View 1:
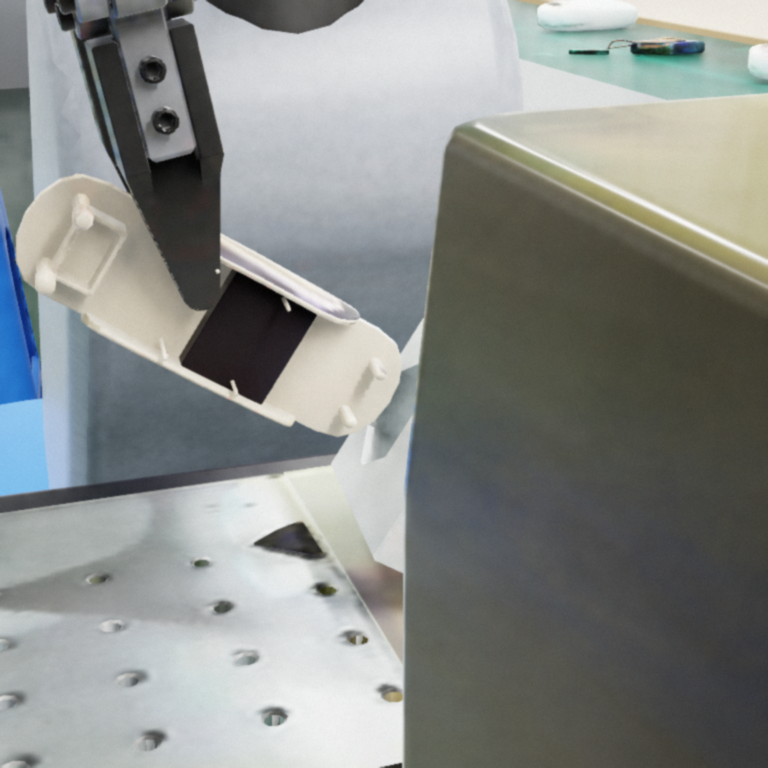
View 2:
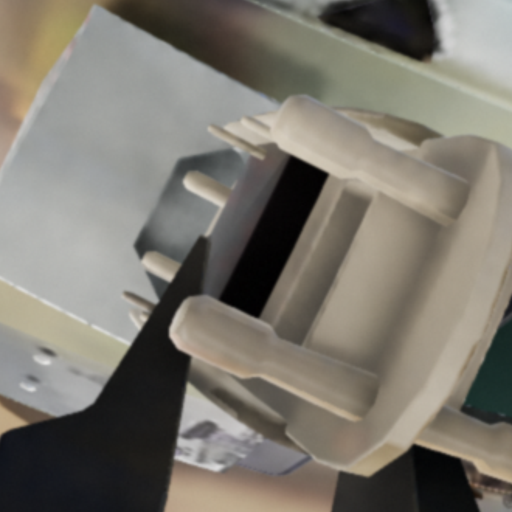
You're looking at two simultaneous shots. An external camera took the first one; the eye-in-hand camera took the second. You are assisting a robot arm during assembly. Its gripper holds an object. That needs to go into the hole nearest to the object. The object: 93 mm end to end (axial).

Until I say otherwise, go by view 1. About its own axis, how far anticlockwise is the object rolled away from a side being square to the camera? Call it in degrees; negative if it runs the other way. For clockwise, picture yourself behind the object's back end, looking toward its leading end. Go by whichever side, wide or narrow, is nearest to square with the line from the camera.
-14
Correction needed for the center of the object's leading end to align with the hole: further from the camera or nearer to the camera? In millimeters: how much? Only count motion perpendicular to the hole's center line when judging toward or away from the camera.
Further, 0.1 mm
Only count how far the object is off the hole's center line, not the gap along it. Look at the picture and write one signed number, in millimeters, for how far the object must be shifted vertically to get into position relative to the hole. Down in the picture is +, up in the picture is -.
+1.9 mm
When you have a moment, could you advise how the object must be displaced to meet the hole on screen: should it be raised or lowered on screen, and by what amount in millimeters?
Lowered, 1.9 mm
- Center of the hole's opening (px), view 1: [393, 413]
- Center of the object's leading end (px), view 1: [388, 401]
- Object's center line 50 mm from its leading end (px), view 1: [204, 305]
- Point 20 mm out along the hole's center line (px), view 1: [322, 377]
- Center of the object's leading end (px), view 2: [209, 241]
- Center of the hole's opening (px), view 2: [209, 228]
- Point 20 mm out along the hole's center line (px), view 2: [236, 234]
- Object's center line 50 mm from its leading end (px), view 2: [297, 269]
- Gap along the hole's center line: 2.5 mm
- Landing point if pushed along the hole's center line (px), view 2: [206, 240]
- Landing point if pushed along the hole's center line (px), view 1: [397, 405]
